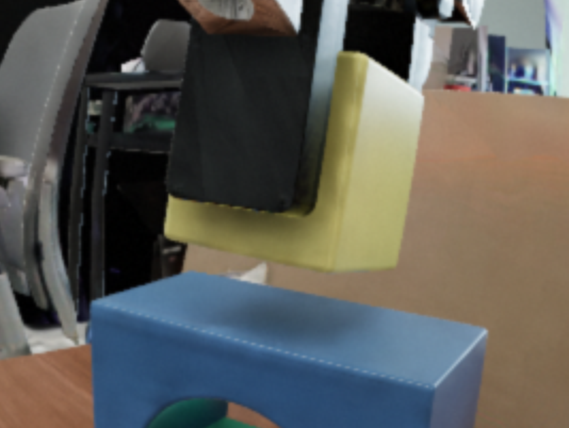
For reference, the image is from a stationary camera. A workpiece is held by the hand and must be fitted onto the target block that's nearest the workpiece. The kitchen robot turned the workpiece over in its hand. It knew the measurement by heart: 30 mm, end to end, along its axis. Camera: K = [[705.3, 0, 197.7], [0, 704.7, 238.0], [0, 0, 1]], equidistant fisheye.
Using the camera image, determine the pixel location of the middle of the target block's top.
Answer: [284, 314]
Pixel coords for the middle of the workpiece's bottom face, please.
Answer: [284, 255]
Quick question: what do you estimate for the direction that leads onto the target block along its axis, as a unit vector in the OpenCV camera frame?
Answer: [-0.02, 0.98, 0.20]
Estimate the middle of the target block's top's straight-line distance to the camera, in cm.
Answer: 11.4 cm
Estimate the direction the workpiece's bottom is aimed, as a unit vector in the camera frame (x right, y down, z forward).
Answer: [-0.15, 0.98, 0.08]
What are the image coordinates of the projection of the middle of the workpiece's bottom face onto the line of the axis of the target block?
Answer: [287, 256]
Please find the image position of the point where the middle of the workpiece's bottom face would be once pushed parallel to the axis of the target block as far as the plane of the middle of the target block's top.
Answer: [282, 313]
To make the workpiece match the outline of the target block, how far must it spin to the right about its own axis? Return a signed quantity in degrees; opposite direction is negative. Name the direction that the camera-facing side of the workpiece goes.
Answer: -1
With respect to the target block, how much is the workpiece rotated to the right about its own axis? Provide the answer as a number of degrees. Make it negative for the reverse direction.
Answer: 1
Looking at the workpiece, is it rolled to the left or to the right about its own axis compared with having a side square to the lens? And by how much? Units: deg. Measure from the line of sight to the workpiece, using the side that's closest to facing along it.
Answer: left, 27 degrees
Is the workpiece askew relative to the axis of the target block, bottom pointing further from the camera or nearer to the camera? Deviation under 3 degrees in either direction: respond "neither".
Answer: nearer
